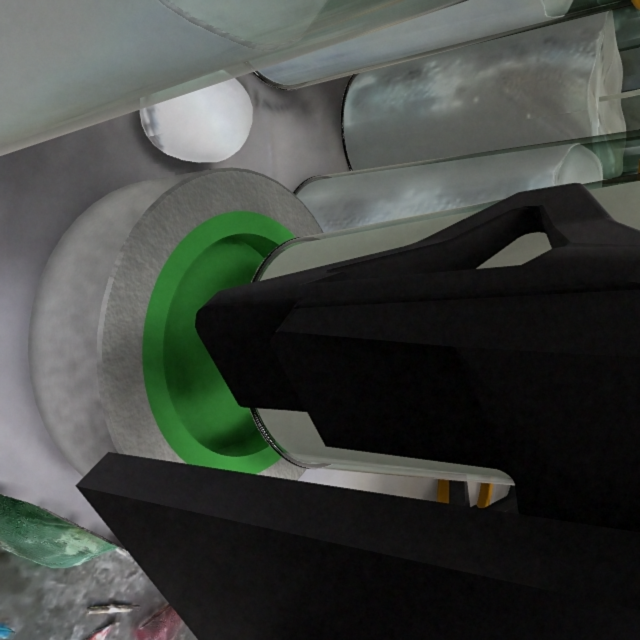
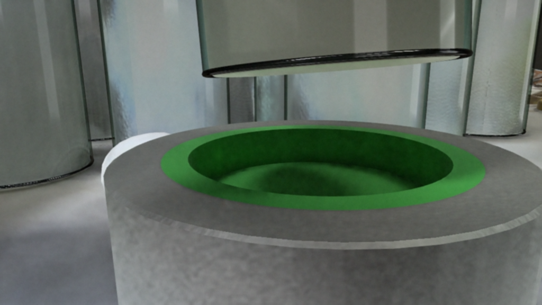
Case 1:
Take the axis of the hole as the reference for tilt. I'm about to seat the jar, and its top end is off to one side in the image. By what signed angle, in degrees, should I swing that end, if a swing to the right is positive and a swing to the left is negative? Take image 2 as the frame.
4°

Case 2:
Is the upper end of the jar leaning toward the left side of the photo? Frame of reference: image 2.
Yes

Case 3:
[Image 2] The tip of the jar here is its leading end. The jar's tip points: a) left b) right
b

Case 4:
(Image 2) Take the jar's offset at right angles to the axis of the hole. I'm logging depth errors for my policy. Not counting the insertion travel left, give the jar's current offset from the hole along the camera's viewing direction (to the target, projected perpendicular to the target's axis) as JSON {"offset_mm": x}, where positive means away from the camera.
{"offset_mm": 3.3}

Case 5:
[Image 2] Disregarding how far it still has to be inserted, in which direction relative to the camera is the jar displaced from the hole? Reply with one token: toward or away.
away

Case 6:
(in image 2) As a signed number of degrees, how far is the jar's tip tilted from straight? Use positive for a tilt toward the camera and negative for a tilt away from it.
+4°

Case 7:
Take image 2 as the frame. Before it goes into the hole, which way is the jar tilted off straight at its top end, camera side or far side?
Far side

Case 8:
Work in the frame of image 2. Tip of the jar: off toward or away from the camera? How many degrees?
Toward, 4°

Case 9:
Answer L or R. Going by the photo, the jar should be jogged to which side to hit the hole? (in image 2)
L

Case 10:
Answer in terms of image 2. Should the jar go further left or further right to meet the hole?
left

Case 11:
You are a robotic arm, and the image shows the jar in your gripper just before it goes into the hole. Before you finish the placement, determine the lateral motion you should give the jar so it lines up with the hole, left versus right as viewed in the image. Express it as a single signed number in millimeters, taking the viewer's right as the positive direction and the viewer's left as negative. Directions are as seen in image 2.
-3.5 mm
